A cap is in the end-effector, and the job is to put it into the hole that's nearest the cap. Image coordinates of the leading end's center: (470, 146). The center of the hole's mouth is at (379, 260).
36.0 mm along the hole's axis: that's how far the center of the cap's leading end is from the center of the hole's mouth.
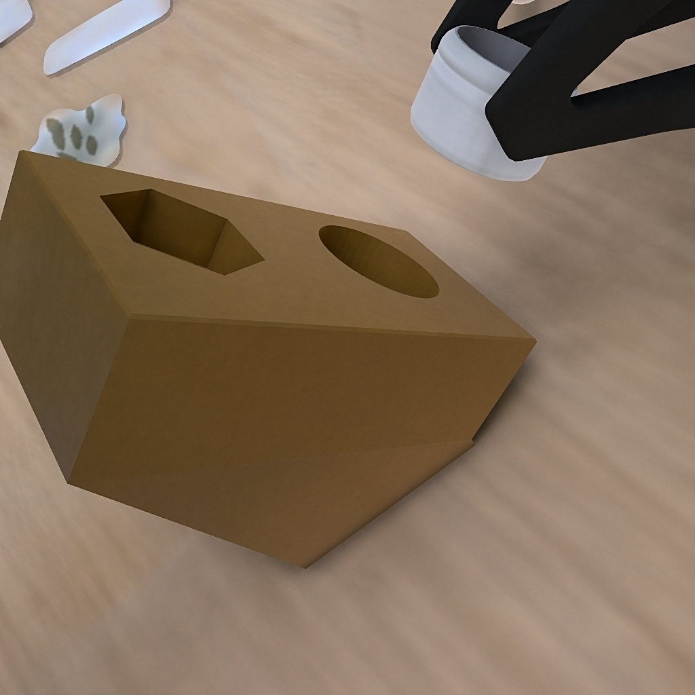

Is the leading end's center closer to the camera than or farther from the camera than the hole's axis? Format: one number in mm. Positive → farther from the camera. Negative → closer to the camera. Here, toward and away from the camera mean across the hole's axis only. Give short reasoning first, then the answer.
Leading end at (470, 146), hole at (379, 260)
Gap along the axis ≈ 36.0 mm
Pushed straight in, it lands at (398, 277)
Its miss has a component of 6.2 px closer to the camera
Scale that way ≈ 1.17 px/mm
Offset = 6.2 / 1.17 = 5.3 mm
Answer: -5.3

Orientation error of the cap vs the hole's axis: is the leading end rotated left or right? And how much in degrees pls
2° right

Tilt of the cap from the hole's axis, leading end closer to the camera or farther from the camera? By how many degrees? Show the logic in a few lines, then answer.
If it were straight, the cap would be seen about 84° from end-on
It's seen about 71° from end-on
Its tail end leans 84 - 71 = 13° closer to the camera, so its leading end points farther from the camera
Answer: 13° farther
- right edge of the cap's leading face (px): (532, 177)
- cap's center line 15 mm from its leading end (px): (501, 86)
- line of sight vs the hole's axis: 73°
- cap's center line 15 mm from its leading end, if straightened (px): (504, 85)
